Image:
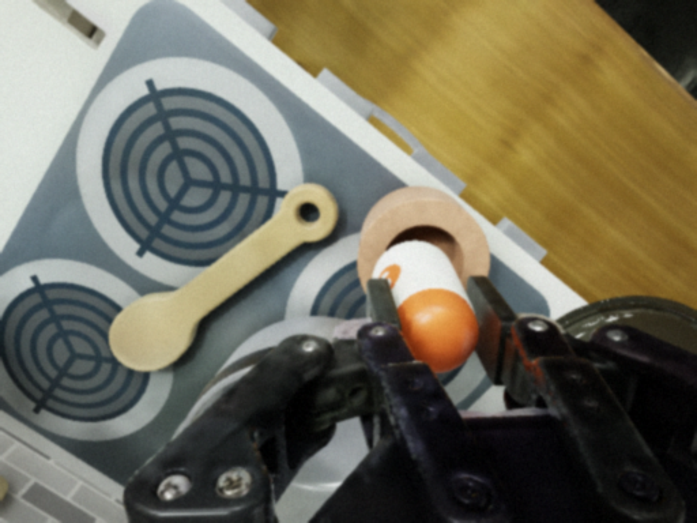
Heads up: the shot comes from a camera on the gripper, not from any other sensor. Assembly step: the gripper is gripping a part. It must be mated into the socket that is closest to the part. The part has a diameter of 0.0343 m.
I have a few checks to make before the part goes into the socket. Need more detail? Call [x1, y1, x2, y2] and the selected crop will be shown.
[300, 190, 520, 410]
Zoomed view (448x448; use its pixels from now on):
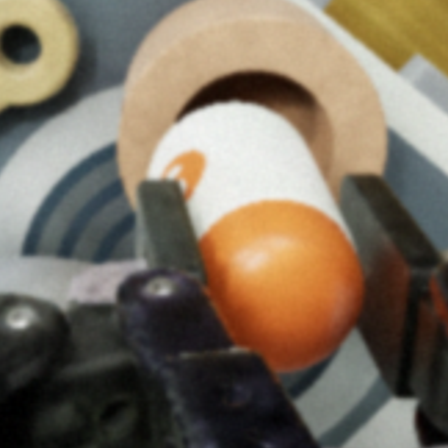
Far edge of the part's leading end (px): (246, 248)

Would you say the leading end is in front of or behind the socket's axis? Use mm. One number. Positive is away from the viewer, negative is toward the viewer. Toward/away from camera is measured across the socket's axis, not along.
2.1

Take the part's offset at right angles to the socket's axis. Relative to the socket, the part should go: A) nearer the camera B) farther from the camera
A

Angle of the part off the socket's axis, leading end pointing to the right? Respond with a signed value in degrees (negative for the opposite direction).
-4.1
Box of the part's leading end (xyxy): [147, 100, 308, 252]
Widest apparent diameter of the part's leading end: 162 px
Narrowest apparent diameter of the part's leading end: 149 px

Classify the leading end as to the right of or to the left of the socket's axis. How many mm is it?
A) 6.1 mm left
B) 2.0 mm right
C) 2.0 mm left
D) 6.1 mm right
A

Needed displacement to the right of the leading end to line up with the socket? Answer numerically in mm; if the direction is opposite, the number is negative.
6.1
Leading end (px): (228, 178)

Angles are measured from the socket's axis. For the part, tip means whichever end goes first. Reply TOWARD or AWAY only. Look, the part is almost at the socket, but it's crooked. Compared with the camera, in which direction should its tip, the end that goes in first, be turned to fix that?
AWAY

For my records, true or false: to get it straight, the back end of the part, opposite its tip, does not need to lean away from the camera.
True
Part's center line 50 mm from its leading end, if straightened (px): (250, 281)
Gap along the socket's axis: 7.7 mm
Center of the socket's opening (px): (251, 150)
